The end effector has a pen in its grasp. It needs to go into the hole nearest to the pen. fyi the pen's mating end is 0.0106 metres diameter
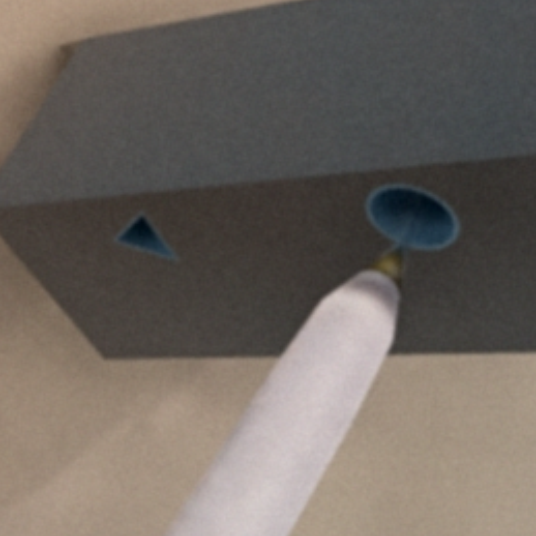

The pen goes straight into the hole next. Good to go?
Not yet. Swing the pen's back end 6.6° right and 11.4° away from the camera, pivoting on its leading end. Move the pen 4.3 mm away from the camera. Then slide it straight in.
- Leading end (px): [404, 243]
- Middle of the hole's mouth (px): [411, 217]
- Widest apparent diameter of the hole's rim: 89 px
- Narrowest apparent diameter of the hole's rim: 53 px
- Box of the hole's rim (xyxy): [370, 187, 454, 246]
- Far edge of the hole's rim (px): [402, 241]
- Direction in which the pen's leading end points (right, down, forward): [0.42, -0.50, 0.76]
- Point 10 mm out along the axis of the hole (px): [389, 275]
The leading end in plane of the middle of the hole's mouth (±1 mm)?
No
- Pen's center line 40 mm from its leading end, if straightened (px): [297, 514]
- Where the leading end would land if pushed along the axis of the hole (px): [421, 200]
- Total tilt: 13.2°
